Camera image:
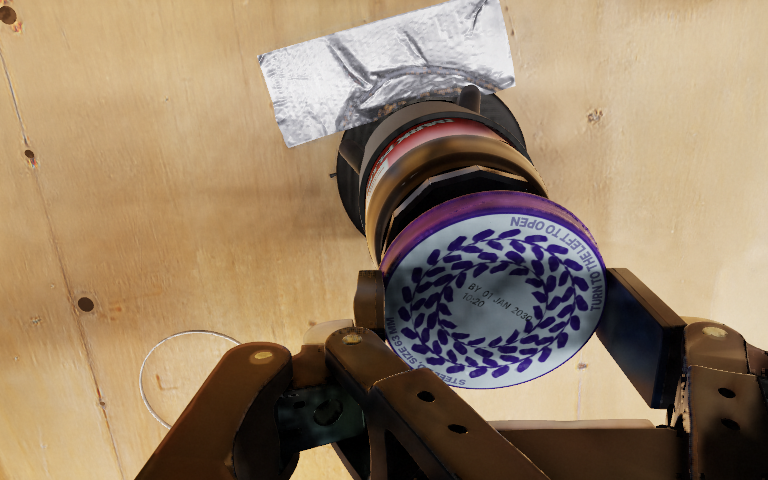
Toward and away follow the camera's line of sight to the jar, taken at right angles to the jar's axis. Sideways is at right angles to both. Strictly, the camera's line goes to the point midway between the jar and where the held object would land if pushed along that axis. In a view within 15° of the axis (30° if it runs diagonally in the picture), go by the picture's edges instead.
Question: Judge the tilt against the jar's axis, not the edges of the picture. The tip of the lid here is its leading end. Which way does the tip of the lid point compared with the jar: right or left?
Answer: Right
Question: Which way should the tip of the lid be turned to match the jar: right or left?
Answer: Left
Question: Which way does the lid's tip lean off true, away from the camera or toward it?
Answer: Toward
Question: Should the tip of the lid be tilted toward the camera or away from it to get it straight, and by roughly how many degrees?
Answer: Away from the camera, 12°
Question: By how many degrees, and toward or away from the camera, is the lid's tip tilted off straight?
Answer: 12 degrees, toward the camera.
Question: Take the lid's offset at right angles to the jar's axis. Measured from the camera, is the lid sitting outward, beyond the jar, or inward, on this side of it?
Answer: Outward
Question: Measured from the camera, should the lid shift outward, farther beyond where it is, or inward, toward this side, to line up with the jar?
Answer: Inward
